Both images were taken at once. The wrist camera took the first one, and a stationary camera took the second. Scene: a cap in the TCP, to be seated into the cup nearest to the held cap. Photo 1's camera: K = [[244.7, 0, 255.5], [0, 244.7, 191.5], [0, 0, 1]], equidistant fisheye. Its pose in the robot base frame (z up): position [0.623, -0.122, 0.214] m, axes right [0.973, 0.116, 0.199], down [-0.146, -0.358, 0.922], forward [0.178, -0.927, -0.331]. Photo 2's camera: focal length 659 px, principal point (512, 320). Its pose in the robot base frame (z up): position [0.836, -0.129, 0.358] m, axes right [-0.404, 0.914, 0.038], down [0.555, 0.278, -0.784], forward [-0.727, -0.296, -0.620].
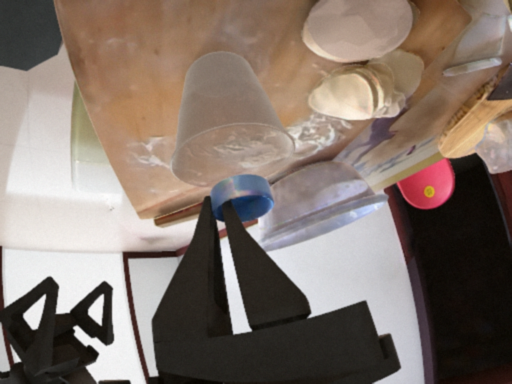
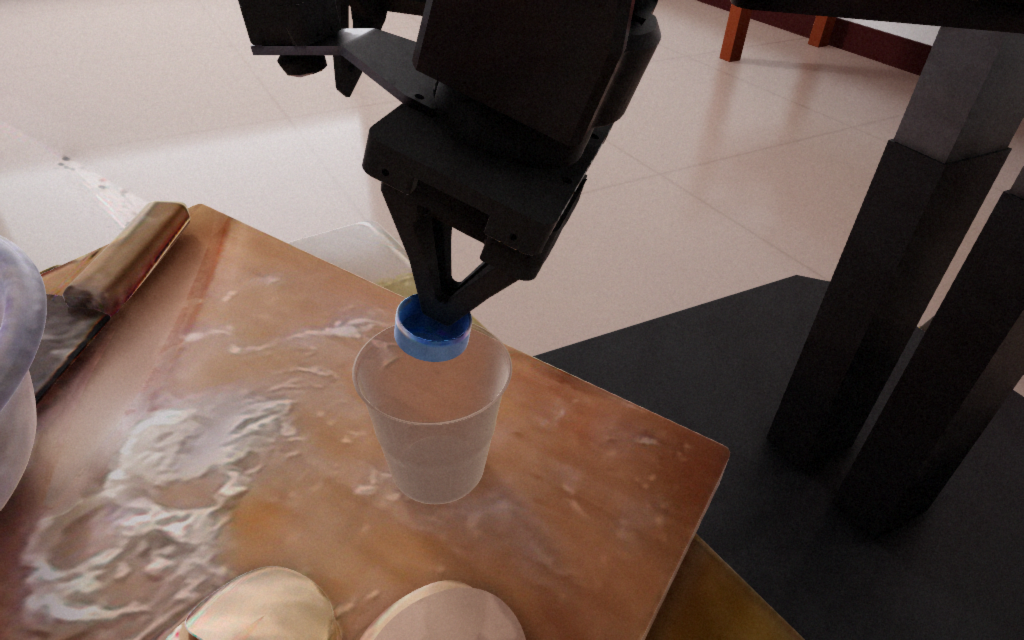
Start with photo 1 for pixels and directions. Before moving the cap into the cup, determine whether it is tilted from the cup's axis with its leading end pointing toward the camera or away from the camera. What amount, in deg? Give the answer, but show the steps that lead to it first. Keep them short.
If it were straight, the cap would be seen about 70° from end-on
It's seen about 61° from end-on
Its back end leans 70 - 61 = 9° toward the camera, so its leading end points away from the camera
Answer: away, 9°
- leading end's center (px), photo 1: (239, 190)
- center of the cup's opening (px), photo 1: (233, 162)
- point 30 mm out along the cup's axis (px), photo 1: (243, 211)
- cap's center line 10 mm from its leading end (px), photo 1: (242, 206)
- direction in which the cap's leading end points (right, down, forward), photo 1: [-0.20, -0.86, 0.47]
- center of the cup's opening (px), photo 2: (433, 365)
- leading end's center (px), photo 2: (431, 336)
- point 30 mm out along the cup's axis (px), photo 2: (430, 314)
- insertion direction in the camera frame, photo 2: [-0.04, 0.78, 0.62]
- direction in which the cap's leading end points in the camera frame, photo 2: [-0.18, 0.74, 0.65]
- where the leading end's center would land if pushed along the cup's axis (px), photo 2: (433, 366)
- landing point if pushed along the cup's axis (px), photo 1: (234, 162)
